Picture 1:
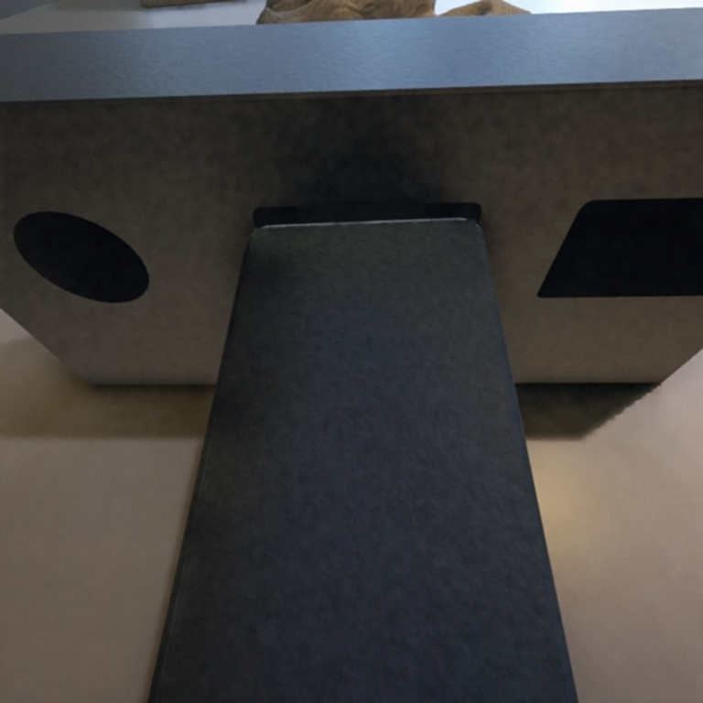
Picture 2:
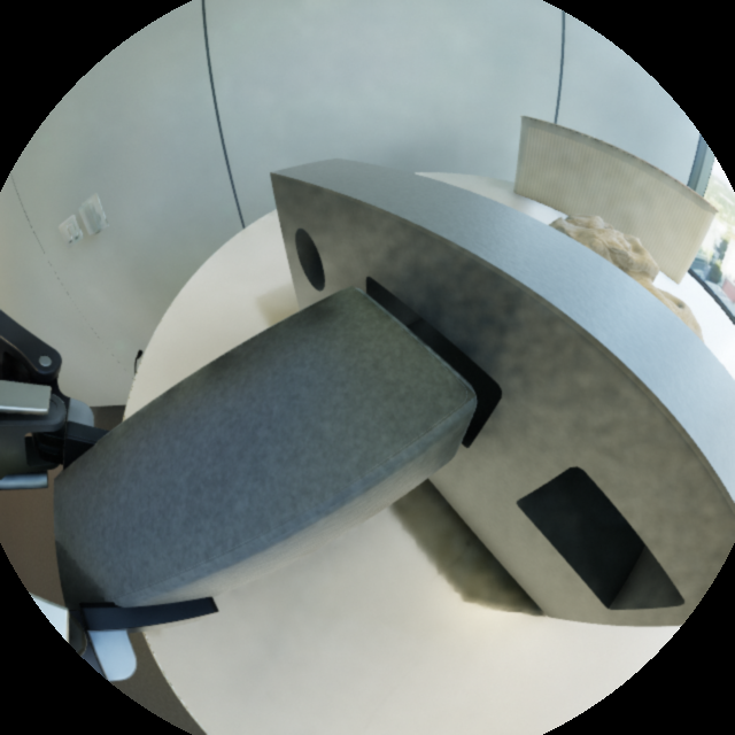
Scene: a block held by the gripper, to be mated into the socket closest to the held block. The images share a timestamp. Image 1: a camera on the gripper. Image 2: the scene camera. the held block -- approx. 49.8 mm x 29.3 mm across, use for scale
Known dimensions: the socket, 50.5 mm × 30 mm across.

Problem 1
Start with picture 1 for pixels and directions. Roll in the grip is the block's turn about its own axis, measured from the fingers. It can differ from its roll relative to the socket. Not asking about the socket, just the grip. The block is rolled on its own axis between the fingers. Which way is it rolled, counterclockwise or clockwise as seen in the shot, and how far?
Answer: Counterclockwise, 2°
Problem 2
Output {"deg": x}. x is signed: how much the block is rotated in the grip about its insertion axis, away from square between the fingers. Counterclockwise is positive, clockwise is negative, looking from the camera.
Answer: {"deg": 2}
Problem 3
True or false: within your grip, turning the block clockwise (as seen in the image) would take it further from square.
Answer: False
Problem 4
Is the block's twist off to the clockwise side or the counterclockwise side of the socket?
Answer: counterclockwise
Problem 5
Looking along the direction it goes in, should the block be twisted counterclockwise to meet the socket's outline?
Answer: No.
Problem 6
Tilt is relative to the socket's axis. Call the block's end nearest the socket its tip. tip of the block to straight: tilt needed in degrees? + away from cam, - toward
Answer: +5°
